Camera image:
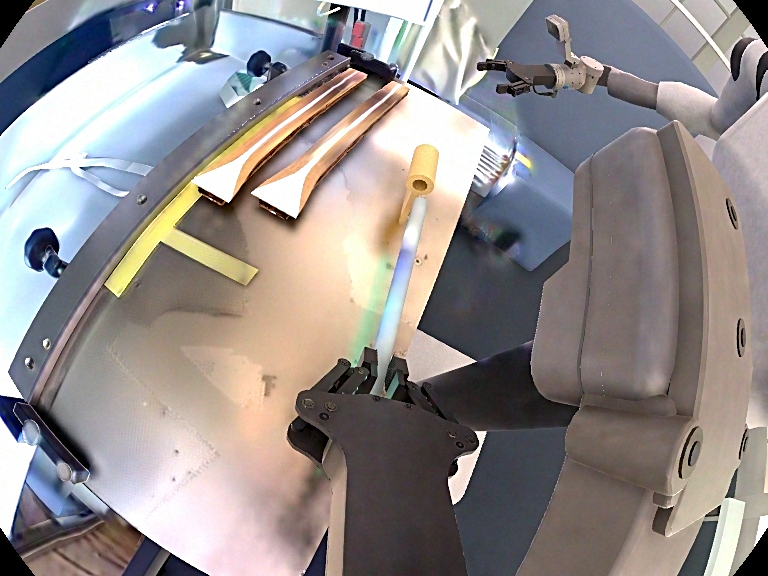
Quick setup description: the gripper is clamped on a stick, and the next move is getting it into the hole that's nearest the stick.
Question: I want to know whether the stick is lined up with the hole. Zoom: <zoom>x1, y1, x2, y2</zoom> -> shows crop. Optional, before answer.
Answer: <zoom>360, 170, 460, 270</zoom>
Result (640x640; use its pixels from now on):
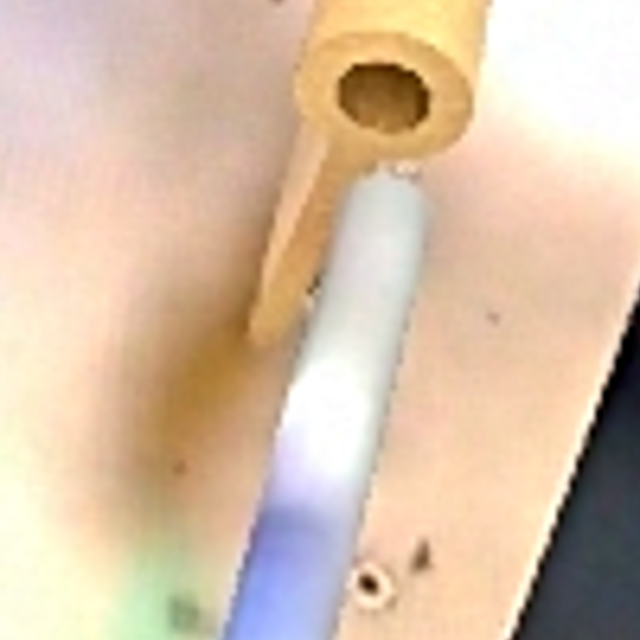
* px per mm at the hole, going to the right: 7.3
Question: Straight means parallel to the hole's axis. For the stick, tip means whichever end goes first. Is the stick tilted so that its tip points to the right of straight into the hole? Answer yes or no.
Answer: yes
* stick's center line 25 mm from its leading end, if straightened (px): x=360, y=343
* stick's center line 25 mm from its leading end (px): x=353, y=343
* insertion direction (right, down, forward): [0.21, -0.86, 0.46]
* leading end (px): x=387, y=207
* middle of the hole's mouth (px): x=383, y=97
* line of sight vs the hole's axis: 43°
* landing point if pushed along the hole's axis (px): x=399, y=149
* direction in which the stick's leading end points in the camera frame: [0.24, -0.86, 0.45]
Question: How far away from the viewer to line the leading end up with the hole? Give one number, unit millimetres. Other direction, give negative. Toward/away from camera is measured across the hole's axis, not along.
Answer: -9.1
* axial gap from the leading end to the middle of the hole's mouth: 11.9 mm
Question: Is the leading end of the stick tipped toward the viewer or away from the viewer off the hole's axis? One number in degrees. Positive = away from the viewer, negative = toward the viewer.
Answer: -1
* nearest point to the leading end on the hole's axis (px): x=371, y=155
